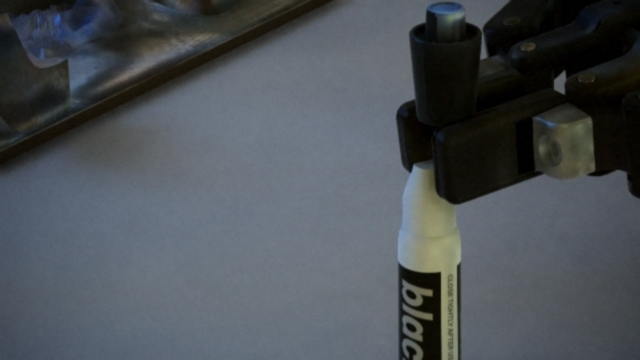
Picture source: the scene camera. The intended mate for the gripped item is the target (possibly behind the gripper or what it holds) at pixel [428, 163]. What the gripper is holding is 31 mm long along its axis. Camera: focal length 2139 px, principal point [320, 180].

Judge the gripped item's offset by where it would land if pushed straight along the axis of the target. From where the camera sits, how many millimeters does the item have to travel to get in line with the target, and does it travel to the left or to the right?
5 mm, to the left
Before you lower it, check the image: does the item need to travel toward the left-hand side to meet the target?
Yes
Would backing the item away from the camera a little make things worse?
No
